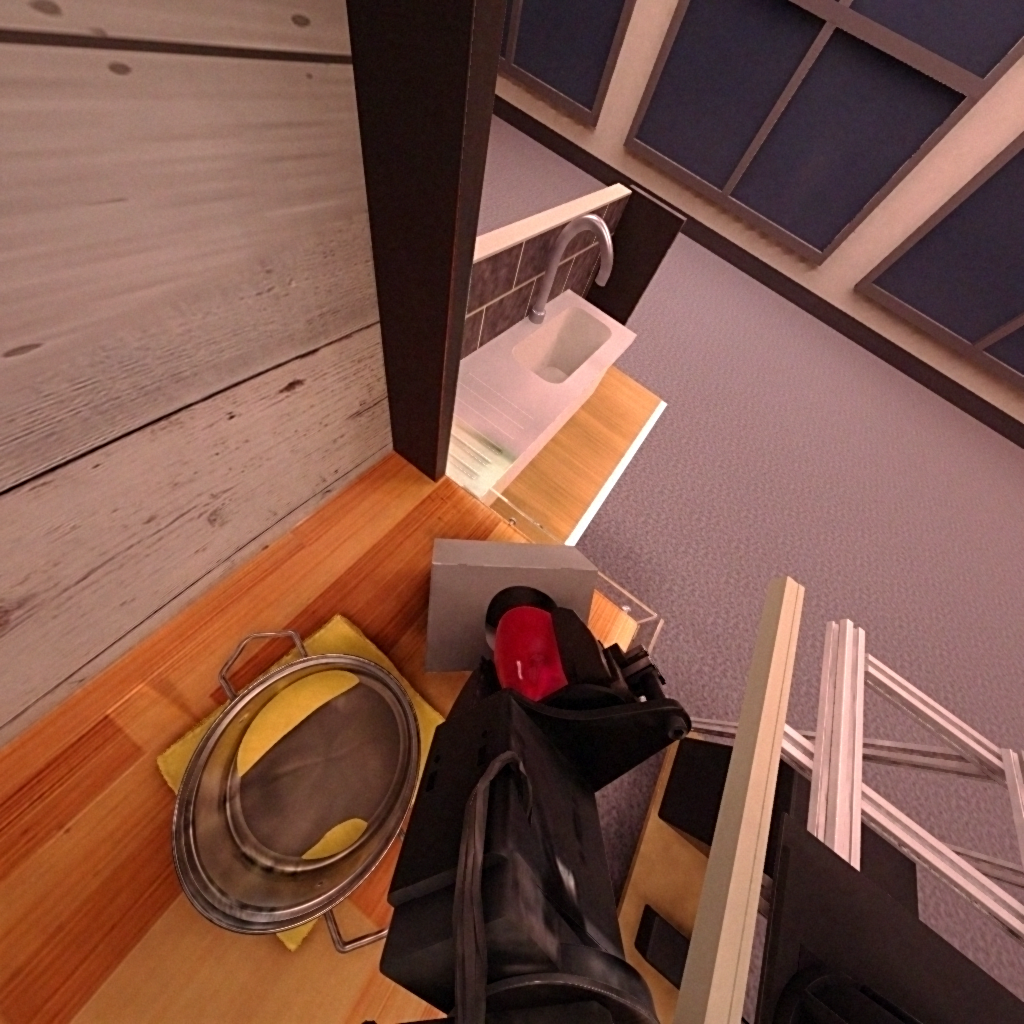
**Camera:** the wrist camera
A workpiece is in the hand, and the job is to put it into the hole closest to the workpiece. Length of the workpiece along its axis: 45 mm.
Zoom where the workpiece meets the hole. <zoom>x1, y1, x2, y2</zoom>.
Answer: <zoom>420, 530, 620, 730</zoom>
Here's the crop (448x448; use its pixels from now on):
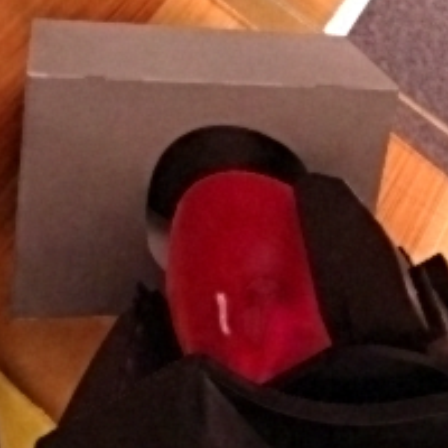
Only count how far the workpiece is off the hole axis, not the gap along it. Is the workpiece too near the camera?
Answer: No
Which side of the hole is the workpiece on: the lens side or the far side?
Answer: the far side
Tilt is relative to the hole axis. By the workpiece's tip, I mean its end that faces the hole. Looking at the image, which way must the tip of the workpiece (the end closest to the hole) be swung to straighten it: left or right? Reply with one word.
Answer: left
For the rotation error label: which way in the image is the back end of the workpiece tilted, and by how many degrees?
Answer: Left, 12°
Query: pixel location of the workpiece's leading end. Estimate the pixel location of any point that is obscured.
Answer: (249, 249)
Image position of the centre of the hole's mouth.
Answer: (227, 205)
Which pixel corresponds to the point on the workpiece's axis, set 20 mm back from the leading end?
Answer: (251, 310)
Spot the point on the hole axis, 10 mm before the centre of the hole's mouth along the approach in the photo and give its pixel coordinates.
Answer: (236, 229)
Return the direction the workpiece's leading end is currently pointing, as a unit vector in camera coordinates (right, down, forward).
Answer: [0.03, -0.26, 0.96]
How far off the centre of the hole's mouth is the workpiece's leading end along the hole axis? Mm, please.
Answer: 11 mm
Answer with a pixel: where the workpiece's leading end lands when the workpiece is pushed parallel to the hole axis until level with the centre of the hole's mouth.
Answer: (238, 223)
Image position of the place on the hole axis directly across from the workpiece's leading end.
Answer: (236, 231)
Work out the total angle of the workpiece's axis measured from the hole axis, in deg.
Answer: 13°
